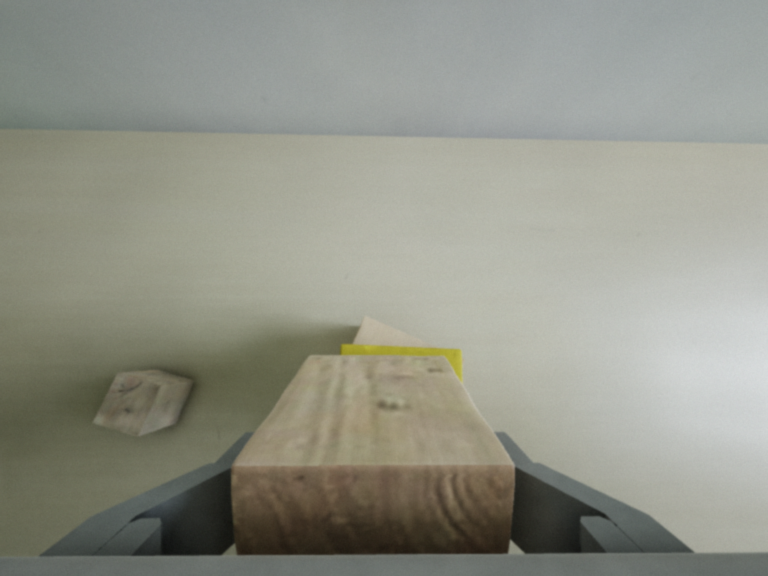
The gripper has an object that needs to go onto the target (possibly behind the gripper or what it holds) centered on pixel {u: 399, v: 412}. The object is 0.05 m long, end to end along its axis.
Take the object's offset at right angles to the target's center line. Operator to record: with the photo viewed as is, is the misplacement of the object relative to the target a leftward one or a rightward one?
Leftward

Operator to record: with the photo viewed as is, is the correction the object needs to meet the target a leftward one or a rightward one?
Rightward

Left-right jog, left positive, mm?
-10.6 mm

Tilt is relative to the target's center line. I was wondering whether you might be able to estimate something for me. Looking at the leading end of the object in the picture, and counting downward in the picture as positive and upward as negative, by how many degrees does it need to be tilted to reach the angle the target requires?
+21°

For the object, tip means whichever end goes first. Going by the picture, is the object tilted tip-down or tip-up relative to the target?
tip-up

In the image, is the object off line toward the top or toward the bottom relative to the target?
Toward the top

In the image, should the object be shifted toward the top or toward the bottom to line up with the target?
Toward the bottom

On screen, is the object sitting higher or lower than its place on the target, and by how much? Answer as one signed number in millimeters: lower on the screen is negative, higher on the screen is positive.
+2.8 mm

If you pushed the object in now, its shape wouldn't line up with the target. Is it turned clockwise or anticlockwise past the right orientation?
It's turned anticlockwise past it.
